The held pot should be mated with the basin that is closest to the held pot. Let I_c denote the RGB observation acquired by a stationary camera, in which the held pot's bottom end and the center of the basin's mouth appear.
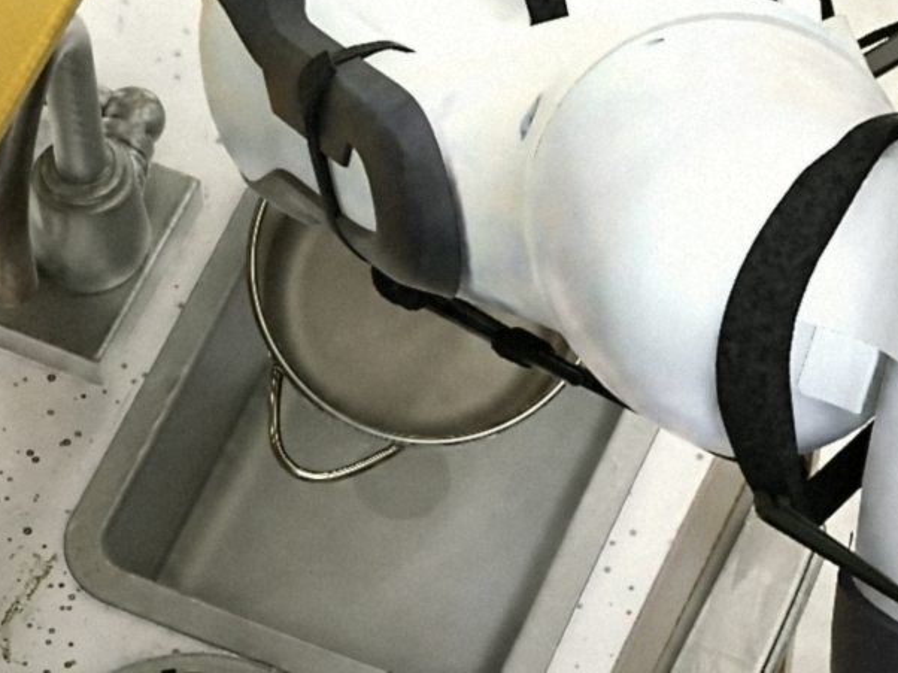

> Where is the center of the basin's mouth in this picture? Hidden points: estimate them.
(406, 390)
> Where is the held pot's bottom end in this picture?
(418, 301)
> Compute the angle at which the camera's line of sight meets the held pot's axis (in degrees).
12°
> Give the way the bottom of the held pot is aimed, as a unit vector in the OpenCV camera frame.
[-0.07, 0.24, 0.97]
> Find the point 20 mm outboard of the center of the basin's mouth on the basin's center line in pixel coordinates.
(406, 362)
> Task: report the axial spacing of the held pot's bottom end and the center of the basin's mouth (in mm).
50 mm
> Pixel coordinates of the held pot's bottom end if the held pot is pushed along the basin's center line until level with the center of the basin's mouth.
(418, 372)
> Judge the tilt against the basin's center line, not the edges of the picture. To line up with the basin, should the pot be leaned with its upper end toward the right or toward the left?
Its upper end should be leaned toward the left.
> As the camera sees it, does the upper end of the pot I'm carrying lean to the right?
Yes
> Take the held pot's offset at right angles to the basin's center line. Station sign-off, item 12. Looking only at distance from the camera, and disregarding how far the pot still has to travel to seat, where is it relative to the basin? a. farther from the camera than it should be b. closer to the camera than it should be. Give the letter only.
a
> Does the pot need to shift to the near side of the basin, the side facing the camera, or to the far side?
near
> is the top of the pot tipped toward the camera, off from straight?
yes
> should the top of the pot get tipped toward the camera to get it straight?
no
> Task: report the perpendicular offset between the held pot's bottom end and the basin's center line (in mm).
9 mm
